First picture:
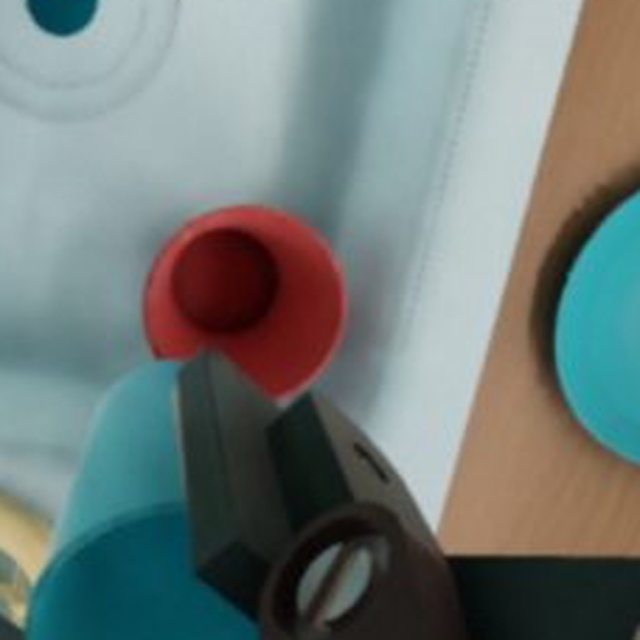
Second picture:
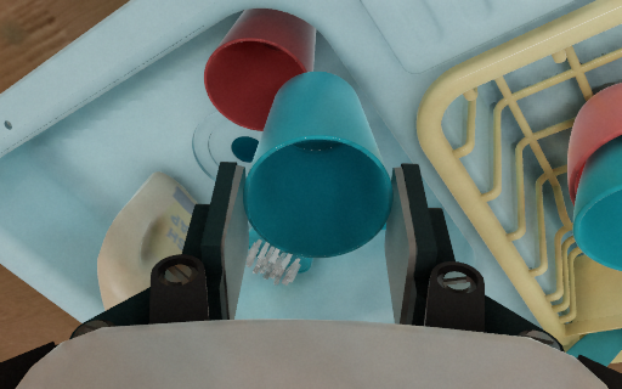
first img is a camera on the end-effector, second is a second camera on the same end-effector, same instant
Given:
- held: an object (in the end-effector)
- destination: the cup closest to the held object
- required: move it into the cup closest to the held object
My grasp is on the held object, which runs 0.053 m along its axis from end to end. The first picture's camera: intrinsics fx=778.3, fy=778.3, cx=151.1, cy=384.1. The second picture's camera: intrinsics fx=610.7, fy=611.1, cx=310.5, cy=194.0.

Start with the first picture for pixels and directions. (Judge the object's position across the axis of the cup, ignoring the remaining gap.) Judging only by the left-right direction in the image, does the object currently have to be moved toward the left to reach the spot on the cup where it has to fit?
No
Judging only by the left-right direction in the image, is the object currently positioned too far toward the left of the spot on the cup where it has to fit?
Yes
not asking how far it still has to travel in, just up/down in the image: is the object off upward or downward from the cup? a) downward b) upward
a
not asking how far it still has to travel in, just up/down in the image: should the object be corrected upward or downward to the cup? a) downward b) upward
b
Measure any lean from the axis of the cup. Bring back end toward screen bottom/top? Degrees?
Toward screen top, 11.9°
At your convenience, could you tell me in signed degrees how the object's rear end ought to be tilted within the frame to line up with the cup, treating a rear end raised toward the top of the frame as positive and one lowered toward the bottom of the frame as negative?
+11.9°
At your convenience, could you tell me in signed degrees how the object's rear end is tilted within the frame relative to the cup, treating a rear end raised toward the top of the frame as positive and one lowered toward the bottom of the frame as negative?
-11.9°
